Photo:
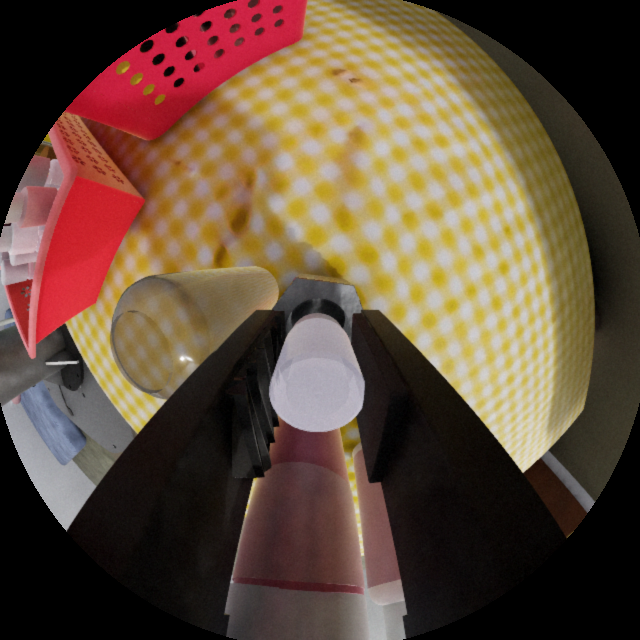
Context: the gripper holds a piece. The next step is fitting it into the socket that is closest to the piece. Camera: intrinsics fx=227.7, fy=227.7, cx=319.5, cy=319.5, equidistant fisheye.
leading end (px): (317, 339)
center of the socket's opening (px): (318, 330)
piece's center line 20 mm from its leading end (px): (317, 358)
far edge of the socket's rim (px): (317, 359)
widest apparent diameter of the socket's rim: 64 px
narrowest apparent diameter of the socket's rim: 61 px
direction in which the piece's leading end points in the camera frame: [-0.01, -0.24, 0.97]
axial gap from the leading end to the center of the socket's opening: 3.0 mm
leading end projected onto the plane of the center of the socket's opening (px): (317, 337)
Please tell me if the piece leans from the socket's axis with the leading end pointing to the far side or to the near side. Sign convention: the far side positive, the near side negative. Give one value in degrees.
0.4
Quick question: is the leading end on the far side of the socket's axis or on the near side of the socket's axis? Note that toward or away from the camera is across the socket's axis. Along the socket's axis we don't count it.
far side
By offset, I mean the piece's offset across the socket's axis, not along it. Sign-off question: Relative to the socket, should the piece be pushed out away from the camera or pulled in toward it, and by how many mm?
In toward the camera, 3.3 mm
